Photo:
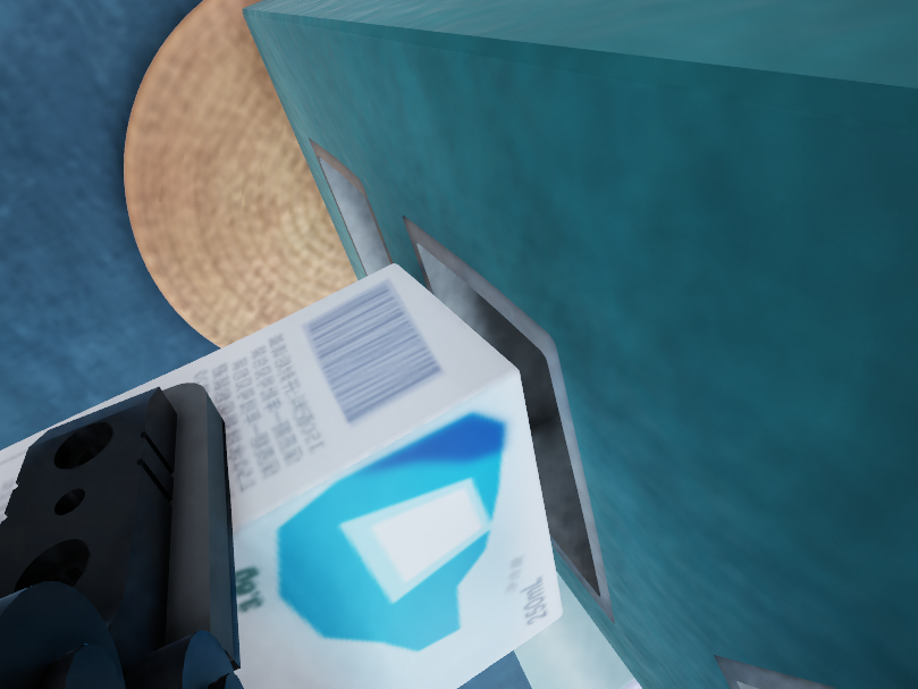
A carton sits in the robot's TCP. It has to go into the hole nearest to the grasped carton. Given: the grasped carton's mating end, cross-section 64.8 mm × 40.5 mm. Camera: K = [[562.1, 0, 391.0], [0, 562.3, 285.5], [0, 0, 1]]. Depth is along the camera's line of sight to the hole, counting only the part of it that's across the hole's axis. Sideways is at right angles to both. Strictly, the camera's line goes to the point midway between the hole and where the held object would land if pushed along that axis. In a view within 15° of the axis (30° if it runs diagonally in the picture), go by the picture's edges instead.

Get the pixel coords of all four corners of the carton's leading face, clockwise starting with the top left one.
(395, 259), (526, 371), (567, 616), (458, 473)
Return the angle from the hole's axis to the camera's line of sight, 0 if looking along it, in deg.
77°
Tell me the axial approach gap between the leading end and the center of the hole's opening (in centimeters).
0.57 cm
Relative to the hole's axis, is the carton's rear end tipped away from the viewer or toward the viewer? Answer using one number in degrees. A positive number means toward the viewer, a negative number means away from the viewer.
5
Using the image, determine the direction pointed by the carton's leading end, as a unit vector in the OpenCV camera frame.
[0.88, -0.42, 0.24]
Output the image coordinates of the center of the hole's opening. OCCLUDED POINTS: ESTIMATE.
(509, 421)
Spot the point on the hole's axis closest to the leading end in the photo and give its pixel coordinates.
(483, 437)
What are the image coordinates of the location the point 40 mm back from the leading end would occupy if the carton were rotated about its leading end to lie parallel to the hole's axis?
(290, 551)
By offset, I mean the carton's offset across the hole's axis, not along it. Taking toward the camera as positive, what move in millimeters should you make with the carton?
2.3 mm
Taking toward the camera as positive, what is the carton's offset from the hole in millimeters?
-2.3 mm
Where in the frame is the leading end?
(481, 438)
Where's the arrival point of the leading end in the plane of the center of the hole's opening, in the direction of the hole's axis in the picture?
(506, 423)
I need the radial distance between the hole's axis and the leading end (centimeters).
0.23 cm
